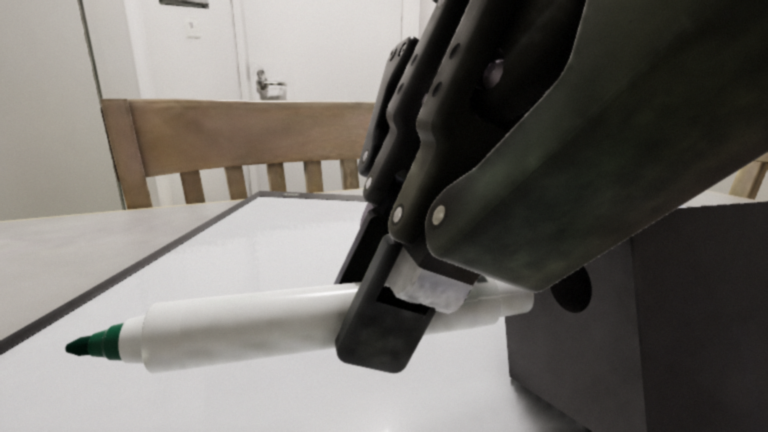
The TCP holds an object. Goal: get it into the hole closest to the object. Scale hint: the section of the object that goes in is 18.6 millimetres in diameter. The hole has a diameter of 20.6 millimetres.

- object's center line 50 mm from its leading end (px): (383, 309)
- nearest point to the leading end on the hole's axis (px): (525, 289)
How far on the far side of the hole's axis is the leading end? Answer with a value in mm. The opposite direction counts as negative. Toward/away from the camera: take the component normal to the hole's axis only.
1
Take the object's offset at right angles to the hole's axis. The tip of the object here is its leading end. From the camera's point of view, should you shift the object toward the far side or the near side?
The near side
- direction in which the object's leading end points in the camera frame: [0.97, -0.05, 0.24]
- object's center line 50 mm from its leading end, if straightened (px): (384, 311)
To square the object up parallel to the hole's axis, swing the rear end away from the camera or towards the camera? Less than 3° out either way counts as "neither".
neither
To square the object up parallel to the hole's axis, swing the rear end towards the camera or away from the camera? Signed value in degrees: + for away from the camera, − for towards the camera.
-1
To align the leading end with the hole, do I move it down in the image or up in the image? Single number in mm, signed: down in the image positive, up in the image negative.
-1
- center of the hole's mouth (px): (568, 283)
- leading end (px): (523, 293)
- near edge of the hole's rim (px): (590, 280)
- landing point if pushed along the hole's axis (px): (566, 287)
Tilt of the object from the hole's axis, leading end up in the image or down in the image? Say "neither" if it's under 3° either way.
neither
